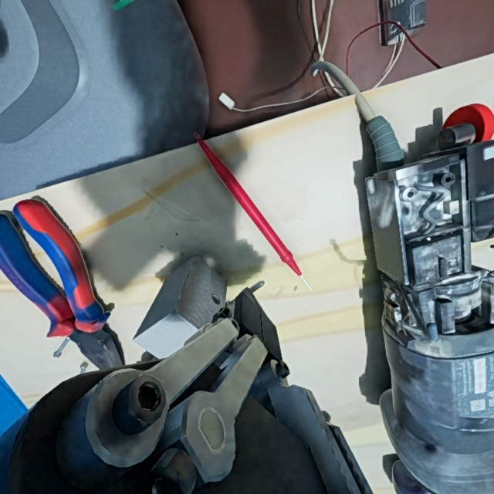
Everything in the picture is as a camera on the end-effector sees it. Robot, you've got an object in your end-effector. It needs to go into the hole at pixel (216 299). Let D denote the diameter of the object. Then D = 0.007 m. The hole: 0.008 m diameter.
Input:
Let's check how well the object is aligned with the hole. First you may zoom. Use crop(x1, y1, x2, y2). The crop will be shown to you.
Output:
crop(180, 270, 280, 370)
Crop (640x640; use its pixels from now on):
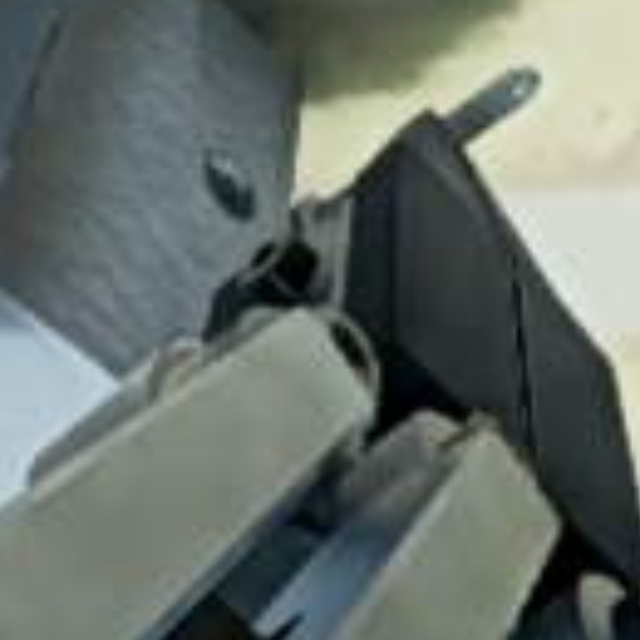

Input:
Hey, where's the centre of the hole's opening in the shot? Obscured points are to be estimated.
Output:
x=230, y=187

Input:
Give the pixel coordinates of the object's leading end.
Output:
x=305, y=236

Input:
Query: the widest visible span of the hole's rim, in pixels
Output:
72 px

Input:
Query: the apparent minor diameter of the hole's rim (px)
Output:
36 px

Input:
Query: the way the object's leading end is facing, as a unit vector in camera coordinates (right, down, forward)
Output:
[-0.74, 0.59, 0.33]

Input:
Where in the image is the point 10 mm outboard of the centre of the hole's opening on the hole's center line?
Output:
x=297, y=142

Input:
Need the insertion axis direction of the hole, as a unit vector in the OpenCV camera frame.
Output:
[-0.78, 0.56, 0.27]

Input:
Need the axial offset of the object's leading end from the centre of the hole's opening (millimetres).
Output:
8 mm

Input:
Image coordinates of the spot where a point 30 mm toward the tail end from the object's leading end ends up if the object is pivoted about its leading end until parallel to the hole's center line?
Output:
x=532, y=88

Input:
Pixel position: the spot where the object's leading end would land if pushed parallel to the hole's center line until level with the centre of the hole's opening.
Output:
x=246, y=275

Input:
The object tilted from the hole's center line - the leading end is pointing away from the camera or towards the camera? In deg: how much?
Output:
Away, 4°

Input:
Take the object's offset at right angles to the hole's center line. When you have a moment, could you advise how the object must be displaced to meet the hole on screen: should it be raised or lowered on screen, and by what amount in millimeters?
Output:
Raised, 9 mm

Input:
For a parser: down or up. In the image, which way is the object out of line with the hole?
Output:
down

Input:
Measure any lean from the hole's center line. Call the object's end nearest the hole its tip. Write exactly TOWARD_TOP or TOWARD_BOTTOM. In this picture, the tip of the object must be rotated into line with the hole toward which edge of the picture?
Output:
TOWARD_TOP

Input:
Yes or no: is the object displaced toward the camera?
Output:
Yes

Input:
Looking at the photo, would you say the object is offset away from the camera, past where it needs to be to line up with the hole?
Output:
No
